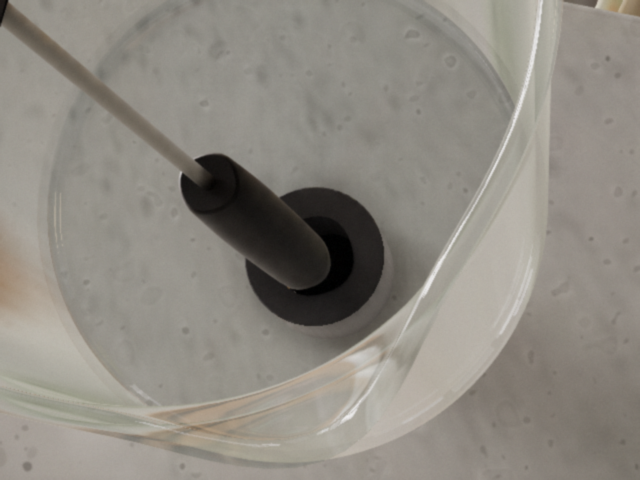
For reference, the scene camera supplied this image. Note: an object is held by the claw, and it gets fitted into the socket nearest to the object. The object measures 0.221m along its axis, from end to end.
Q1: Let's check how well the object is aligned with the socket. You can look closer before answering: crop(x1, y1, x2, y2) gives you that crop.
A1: crop(200, 200, 390, 390)
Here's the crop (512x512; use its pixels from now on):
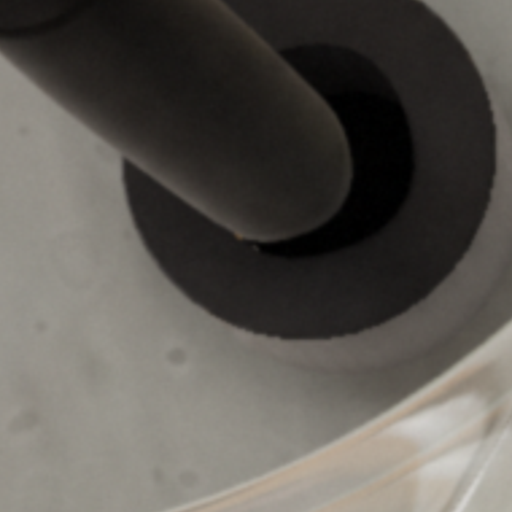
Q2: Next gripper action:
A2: Swing the object's upper end 6° right and 3° down in the image, pivoting on its lower end. Shift the object 0.17 cm right and 0.18 cm up in the image. Then guide it straight in.
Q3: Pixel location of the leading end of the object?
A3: (280,168)
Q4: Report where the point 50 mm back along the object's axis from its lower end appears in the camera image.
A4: (125,39)
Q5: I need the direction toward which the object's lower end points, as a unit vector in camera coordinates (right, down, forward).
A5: [0.21, 0.19, 0.96]
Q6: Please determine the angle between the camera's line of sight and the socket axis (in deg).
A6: 10°
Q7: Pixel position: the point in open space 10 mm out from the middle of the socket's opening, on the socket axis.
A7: (292,133)
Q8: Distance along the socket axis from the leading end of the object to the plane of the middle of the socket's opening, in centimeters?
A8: Hard to tell when looking along the axis: roughly 0.00 to 2.40 cm. A look from the side would help.
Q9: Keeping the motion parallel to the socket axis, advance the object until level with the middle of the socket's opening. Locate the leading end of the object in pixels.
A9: (285,174)
